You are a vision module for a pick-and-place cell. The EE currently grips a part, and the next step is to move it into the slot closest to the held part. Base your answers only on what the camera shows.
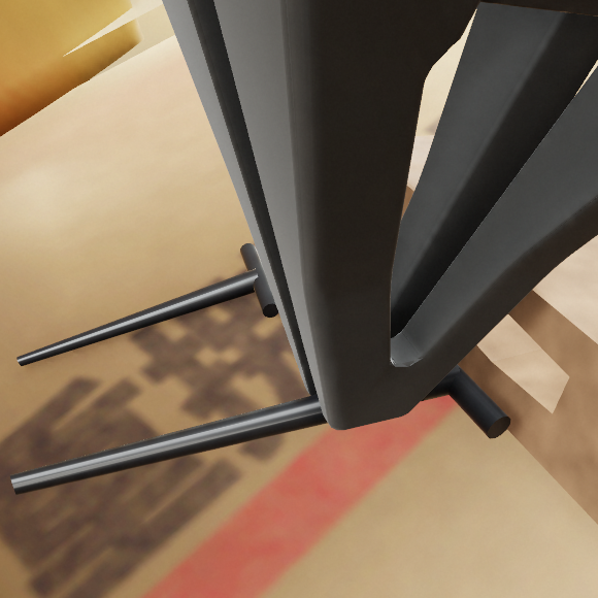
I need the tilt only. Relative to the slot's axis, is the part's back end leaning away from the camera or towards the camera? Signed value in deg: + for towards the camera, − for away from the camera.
+1

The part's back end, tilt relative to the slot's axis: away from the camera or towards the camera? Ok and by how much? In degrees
1° towards

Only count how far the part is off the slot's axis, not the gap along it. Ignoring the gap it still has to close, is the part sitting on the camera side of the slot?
No

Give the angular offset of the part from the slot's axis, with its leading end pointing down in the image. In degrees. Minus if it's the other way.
0

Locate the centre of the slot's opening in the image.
[499, 338]

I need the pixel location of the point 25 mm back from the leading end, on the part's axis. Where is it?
[338, 404]

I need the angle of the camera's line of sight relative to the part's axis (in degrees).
53

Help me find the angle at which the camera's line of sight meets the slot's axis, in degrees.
50

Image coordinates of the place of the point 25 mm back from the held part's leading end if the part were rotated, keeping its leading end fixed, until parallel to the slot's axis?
[337, 406]

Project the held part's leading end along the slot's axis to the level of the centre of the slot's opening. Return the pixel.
[478, 369]

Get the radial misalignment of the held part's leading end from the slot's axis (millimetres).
8.7
